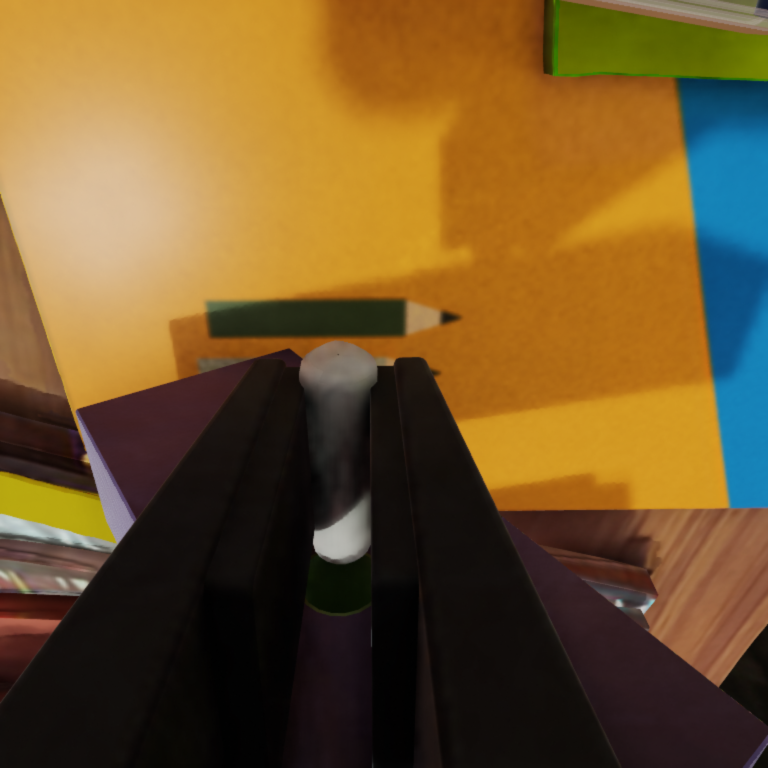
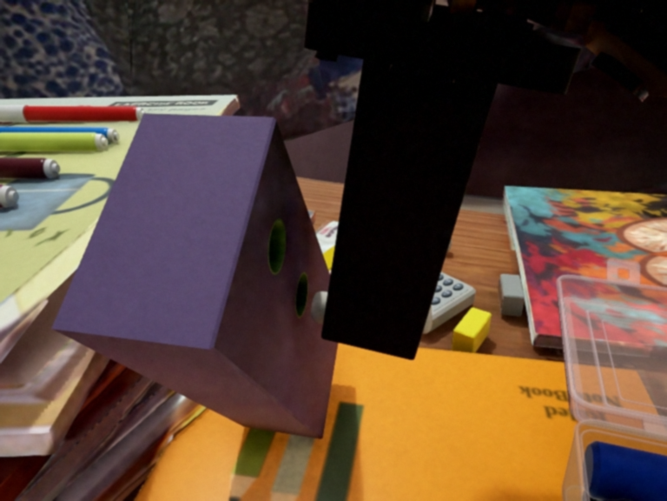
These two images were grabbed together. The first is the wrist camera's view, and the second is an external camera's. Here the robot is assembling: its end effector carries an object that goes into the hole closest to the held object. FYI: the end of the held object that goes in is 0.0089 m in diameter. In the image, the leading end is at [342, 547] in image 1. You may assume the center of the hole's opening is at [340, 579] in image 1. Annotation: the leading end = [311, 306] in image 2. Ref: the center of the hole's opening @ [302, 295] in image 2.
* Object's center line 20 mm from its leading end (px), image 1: [340, 436]
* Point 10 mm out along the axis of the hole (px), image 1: [340, 527]
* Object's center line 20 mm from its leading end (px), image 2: [386, 313]
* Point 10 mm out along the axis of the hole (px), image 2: [338, 298]
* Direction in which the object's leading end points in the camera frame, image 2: [-0.98, -0.06, 0.20]
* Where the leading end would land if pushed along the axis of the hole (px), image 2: [302, 305]
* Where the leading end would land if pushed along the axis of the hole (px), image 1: [342, 560]
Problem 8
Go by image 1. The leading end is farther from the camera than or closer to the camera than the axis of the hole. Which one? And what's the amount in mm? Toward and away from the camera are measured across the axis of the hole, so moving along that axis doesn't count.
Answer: 3 mm farther
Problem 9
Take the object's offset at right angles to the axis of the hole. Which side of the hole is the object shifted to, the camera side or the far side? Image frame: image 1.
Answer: The far side, 3 mm.
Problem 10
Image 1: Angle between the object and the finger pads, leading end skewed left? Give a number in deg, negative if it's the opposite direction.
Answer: 1.0
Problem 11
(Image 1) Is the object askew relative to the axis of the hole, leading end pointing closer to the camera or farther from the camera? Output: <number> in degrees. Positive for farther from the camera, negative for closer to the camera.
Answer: 1.4
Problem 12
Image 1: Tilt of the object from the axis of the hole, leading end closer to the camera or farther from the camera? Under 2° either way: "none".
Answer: none
